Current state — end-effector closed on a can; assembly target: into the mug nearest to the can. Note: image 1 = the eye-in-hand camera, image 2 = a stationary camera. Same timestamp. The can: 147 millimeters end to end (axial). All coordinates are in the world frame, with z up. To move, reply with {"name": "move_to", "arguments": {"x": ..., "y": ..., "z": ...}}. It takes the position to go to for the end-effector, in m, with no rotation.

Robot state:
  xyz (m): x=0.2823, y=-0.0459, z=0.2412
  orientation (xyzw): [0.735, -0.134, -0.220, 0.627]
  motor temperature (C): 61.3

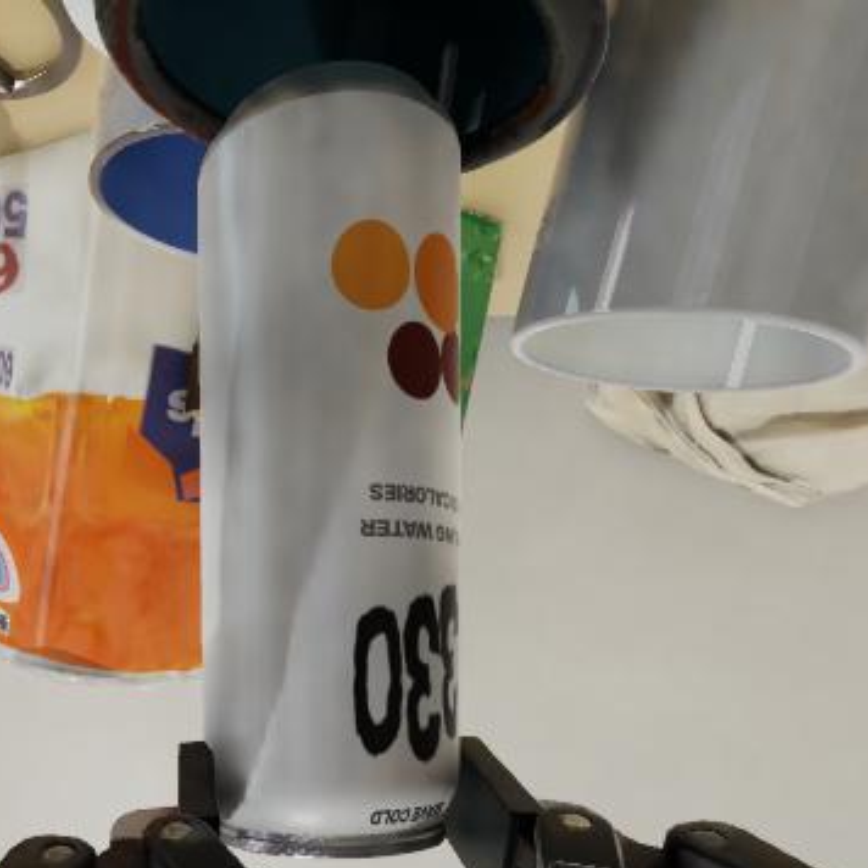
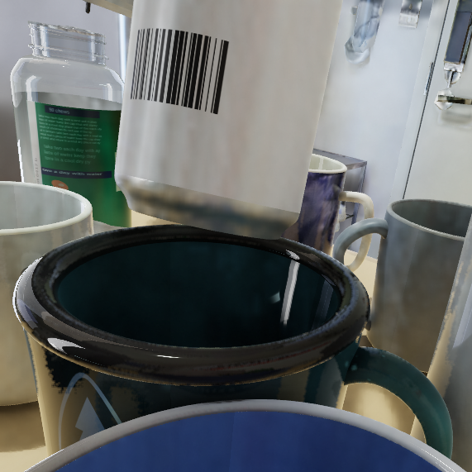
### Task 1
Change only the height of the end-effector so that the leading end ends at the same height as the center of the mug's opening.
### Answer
{"name": "move_to", "arguments": {"x": 0.2823, "y": -0.0459, "z": 0.2265}}

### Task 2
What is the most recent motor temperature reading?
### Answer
61.3 C
